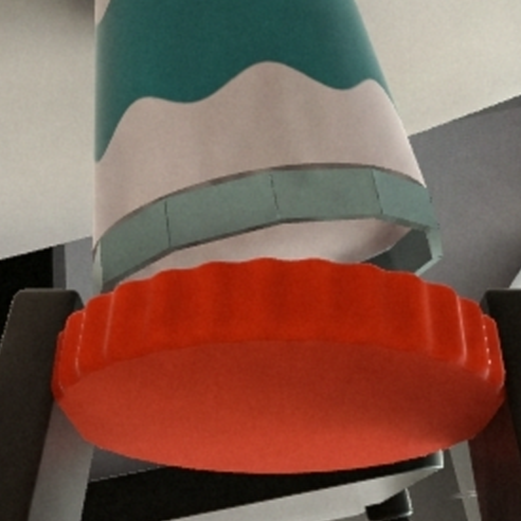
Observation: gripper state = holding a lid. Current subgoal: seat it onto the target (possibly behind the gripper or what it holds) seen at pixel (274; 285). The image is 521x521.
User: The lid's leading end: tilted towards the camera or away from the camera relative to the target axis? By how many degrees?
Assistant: 10° away
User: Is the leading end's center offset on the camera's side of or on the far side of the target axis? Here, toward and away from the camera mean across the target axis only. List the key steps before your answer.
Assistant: Leading end at (280, 355), target at (274, 285)
Gap along the axis ≈ 9.8 mm
Pushed straight on, it lands at (267, 278)
Its miss has a component of 8.0 px towards the camera
Scale that way ≈ 2.26 px/mm
Offset = 8.0 / 2.26 = 3.5 mm
=> camera's side
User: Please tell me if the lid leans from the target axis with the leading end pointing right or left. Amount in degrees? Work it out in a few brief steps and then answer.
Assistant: Leading end at (280, 355)
10 mm back along its center line: (280, 441)
If it were straight, that would be at (296, 442)
The difference has a component of 14.7 px left
At about 8.8 px/mm, that's 14.7 / 8.8 = 1.7 mm
Its tail end leans asin(1.7 / 10) = 10° that way, so its leading end points right
=> 10° right
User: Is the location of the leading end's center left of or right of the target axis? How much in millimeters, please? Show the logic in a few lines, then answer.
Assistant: Leading end at (280, 355), target at (274, 285)
Gap along the axis ≈ 9.8 mm
Pushed straight on, it lands at (267, 278)
Its miss has a component of 5.8 px left
Scale that way ≈ 7.8 px/mm
Offset = 5.8 / 7.8 = 0.7 mm
=> 0.7 mm left
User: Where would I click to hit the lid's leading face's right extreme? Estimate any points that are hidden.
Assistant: (497, 348)
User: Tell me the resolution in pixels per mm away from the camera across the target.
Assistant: 2.2
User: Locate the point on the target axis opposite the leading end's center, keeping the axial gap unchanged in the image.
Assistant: (287, 359)
